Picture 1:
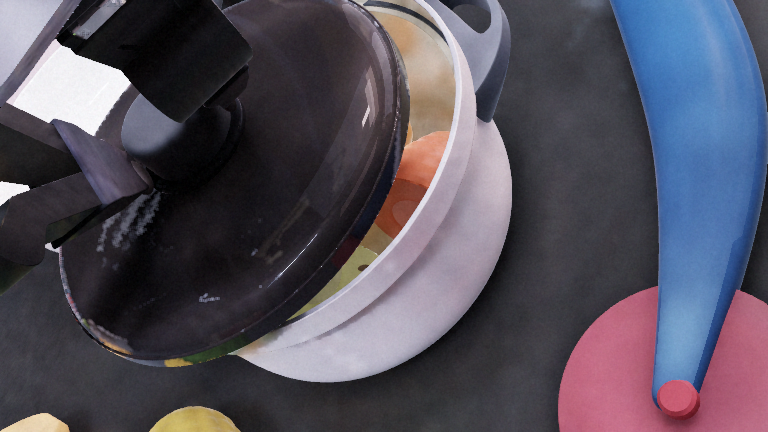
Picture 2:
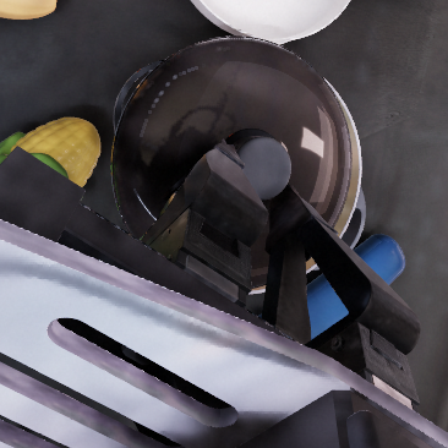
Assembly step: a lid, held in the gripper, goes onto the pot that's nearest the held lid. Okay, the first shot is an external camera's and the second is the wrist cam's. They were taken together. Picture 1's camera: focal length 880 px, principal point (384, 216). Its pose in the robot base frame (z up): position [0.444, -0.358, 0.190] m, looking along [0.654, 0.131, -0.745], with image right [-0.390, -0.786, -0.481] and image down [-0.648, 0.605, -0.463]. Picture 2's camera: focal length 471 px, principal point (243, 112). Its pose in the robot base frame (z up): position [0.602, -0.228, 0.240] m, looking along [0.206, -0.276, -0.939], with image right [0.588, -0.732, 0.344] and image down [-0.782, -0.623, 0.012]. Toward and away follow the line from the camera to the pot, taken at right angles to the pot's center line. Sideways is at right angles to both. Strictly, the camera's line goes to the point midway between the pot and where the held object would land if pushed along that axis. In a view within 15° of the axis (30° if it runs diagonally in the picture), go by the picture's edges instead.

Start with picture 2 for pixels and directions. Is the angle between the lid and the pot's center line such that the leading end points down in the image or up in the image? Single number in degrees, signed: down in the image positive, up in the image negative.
+2
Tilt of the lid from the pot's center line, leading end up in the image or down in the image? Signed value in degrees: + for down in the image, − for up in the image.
+2
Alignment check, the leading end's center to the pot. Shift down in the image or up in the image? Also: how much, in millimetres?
1.9 mm down
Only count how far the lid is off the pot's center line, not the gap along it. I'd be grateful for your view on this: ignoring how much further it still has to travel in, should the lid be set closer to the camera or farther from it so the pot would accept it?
farther
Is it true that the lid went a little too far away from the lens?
No
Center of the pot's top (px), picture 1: (270, 144)
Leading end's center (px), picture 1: (230, 170)
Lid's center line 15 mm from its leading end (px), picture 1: (194, 141)
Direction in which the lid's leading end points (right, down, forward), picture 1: [0.50, 0.47, 0.73]
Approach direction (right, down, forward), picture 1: [0.48, 0.46, 0.74]
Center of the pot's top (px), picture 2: (258, 172)
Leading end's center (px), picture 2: (238, 161)
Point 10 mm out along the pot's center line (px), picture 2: (266, 175)
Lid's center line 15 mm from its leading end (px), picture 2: (250, 164)
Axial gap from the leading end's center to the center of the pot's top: 3.6 mm
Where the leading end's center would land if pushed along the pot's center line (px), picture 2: (236, 160)
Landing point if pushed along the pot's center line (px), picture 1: (238, 177)
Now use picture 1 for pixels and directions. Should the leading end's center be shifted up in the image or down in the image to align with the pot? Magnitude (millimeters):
12.7 mm up
